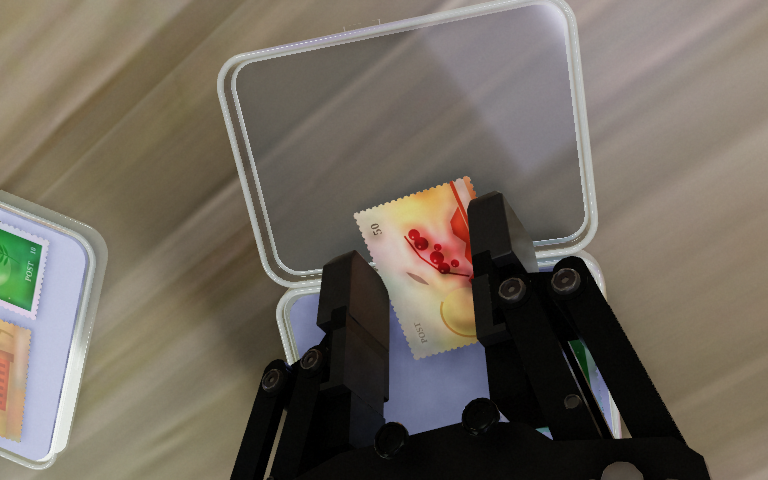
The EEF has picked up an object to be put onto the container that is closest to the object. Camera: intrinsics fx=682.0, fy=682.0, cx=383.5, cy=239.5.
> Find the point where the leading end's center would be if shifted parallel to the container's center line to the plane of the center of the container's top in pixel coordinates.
x=442, y=267
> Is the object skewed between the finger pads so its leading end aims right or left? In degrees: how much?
Unclear from this view: somewhere between 21° left and 8° right. I'd look again from closer, or from another side.
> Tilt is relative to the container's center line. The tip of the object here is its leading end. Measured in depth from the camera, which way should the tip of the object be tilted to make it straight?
Away from the camera
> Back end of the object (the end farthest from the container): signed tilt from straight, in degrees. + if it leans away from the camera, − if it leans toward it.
4°
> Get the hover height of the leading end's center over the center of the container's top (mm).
2.4
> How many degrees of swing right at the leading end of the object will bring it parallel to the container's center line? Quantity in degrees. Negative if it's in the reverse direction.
-5
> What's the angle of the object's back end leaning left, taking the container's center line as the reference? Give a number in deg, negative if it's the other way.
5
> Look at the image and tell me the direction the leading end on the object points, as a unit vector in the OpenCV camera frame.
[0.26, -0.36, 0.90]
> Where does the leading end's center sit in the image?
x=441, y=270
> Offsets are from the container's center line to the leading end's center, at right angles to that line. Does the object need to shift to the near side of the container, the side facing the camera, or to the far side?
far
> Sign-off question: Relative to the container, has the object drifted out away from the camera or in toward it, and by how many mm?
In toward the camera, 2.4 mm
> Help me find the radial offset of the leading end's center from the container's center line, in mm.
4.1
